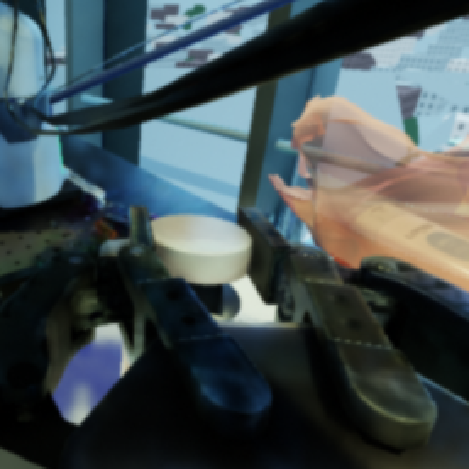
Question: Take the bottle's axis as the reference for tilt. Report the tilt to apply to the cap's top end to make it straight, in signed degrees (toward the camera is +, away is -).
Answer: +7°
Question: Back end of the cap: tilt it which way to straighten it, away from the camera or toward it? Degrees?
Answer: Toward the camera, 7°
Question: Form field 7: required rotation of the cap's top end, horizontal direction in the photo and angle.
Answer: Right, 3°
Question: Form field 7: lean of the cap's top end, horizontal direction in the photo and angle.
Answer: Left, 3°
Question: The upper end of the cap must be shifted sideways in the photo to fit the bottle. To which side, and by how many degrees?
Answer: Right, 3°
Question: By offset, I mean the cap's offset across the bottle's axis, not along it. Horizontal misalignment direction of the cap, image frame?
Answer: left
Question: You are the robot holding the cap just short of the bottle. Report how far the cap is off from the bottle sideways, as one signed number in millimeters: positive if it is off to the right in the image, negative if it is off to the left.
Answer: -2.0 mm
